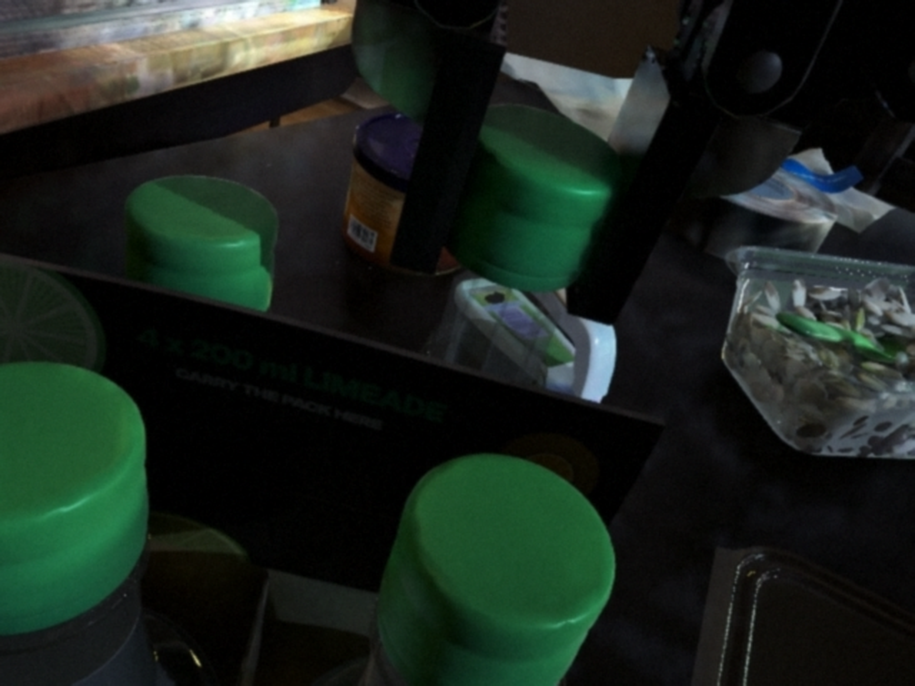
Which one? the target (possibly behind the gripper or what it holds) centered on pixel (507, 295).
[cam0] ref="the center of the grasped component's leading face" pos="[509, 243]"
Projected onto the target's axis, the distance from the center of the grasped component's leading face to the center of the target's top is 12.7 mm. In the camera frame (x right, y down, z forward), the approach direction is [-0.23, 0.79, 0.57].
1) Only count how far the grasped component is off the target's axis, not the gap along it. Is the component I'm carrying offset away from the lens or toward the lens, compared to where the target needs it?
It's offset toward the lens.
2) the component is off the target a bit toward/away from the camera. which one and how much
toward, 5.8 mm
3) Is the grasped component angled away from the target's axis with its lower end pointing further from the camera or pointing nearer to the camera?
Further
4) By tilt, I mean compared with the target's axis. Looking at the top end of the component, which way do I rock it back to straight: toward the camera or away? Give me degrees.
Away from the camera, 5°
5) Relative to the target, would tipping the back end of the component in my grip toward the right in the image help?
No
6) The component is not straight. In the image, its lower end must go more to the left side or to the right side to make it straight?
right
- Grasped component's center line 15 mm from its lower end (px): [541, 163]
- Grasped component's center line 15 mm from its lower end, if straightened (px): [536, 158]
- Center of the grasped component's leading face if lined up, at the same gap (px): [527, 233]
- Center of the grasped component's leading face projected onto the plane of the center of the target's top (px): [489, 307]
